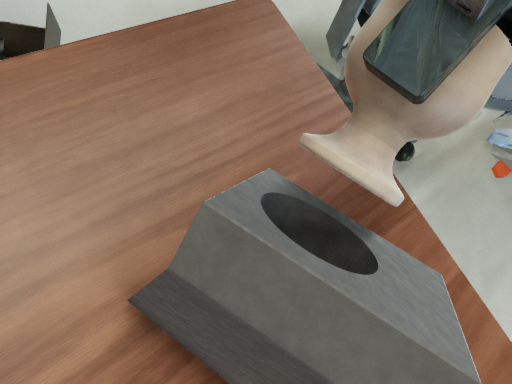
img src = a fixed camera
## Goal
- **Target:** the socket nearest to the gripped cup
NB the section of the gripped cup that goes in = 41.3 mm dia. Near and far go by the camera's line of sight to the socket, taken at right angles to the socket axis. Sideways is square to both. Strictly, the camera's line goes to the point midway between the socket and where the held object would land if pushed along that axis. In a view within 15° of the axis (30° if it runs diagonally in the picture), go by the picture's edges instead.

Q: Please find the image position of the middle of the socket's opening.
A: (319, 229)

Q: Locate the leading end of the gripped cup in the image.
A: (345, 175)

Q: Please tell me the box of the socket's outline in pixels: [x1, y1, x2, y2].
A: [260, 192, 378, 274]

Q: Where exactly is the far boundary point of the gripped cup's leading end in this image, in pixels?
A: (345, 175)

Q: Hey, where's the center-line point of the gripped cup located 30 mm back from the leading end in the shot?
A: (395, 101)

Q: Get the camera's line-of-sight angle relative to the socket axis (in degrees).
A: 72 degrees

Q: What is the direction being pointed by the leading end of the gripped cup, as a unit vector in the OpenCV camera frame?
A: [-0.54, 0.83, 0.14]

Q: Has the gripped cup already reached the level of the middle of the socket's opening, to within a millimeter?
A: No

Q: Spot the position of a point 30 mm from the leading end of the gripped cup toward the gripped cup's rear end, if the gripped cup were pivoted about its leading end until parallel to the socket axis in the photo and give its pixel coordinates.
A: (394, 98)

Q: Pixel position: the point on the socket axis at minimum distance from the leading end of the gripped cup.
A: (348, 185)

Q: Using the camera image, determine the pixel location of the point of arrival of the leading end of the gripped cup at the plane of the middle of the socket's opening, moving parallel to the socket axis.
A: (319, 216)

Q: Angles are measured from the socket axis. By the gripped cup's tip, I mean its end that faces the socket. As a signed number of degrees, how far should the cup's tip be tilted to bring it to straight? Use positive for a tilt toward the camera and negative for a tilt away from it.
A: -10°

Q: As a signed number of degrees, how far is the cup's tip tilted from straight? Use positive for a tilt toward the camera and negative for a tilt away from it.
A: +10°

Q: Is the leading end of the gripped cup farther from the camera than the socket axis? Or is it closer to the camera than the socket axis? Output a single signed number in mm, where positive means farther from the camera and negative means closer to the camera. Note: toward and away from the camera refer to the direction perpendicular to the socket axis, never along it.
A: 13.5

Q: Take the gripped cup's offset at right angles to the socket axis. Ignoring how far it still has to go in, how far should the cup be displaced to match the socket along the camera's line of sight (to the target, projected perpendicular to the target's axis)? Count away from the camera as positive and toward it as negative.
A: -13.5 mm

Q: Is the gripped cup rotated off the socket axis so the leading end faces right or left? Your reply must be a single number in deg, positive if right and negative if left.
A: -2

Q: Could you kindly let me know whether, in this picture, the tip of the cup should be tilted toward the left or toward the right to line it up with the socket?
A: The tip should be tilted toward the right.
